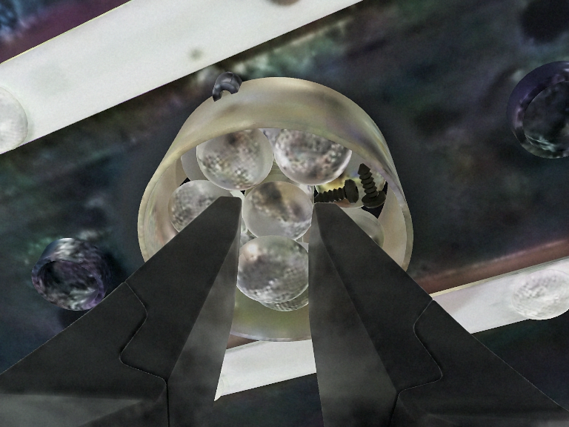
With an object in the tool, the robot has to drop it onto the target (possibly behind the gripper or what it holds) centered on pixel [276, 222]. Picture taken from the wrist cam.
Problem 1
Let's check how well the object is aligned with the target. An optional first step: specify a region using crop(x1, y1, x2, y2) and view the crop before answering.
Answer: crop(200, 130, 390, 320)
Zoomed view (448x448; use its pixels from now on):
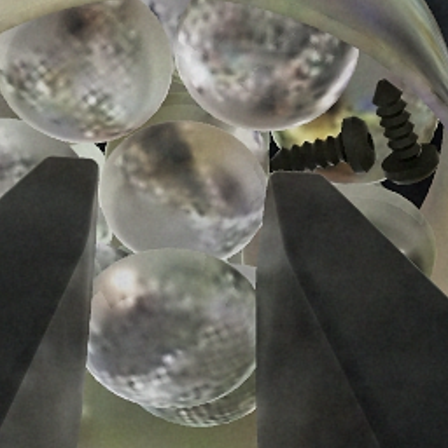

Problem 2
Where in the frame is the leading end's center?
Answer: (171,322)

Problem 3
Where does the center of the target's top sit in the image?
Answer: (181,217)

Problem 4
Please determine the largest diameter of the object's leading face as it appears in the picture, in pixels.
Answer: 193 px

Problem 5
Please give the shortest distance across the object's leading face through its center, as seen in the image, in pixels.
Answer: 148 px

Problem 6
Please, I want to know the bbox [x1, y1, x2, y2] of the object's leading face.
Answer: [74, 245, 267, 393]

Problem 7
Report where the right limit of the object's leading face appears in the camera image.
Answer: (267,329)

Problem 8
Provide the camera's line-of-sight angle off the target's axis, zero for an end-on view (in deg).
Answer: 35.9°

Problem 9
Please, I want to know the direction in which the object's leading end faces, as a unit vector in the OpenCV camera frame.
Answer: [-0.01, -0.56, 0.83]

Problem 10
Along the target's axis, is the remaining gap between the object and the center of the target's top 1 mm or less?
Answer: No

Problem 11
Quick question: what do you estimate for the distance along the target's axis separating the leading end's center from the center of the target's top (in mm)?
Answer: 14.1 mm

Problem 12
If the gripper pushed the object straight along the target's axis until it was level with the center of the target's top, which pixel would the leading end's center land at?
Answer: (182,221)

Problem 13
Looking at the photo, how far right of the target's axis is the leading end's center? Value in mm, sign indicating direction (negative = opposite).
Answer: 0.1

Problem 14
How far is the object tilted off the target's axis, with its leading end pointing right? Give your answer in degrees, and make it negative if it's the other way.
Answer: -3.2

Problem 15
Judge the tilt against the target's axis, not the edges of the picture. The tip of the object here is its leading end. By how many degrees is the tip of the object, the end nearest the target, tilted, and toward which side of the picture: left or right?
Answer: 3.2° to the left

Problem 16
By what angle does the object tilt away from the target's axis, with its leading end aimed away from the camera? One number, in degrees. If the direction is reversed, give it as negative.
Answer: 0.8
